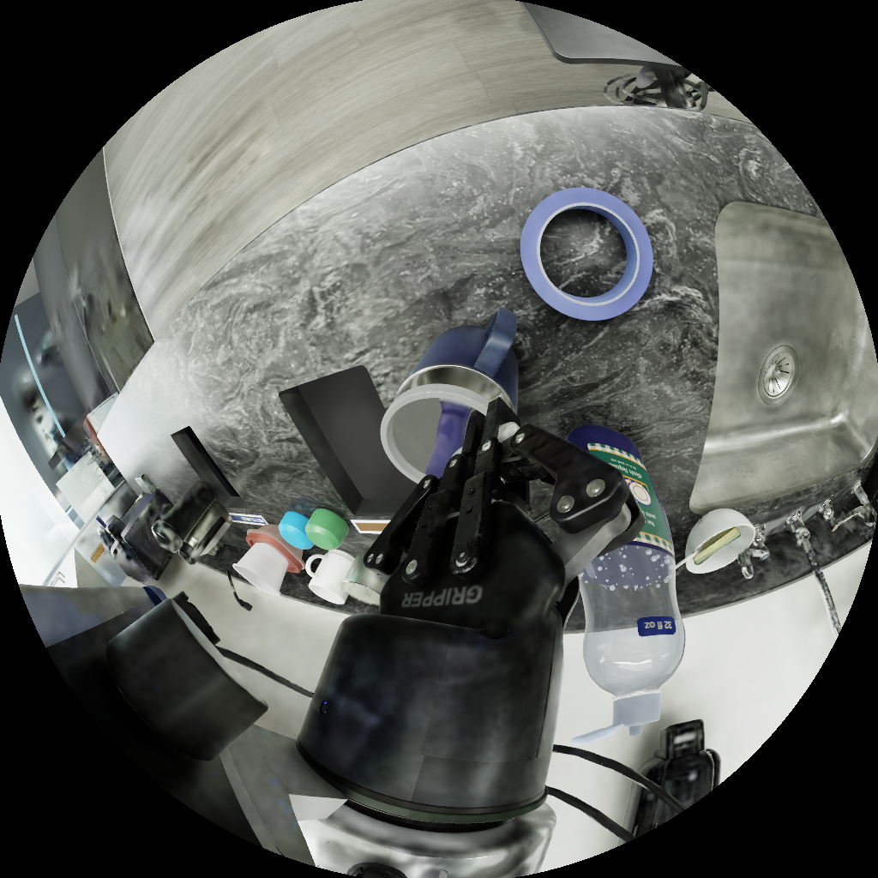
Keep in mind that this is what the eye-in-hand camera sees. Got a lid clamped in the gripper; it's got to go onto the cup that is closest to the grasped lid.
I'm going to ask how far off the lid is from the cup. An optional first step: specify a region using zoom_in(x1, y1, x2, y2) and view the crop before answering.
zoom_in(320, 320, 530, 530)
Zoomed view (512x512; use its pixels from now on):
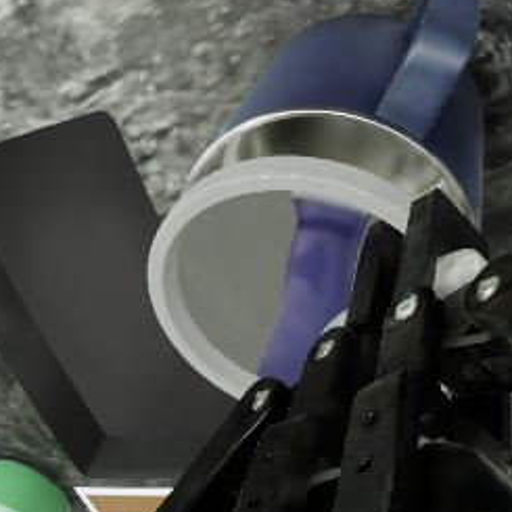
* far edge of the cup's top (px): (286, 361)

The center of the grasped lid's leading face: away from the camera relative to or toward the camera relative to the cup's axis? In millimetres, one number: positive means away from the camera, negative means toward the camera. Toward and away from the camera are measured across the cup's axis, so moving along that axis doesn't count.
6.2

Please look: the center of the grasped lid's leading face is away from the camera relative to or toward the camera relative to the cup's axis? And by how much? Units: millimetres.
away, 6.2 mm
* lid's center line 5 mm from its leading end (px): (307, 310)

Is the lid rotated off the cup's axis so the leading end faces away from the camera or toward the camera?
toward

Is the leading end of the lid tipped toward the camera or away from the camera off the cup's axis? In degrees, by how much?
toward, 5°
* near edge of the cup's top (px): (369, 118)
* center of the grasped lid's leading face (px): (311, 297)
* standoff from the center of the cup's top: 12.4 mm
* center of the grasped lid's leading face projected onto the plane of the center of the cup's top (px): (320, 272)
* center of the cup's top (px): (323, 254)
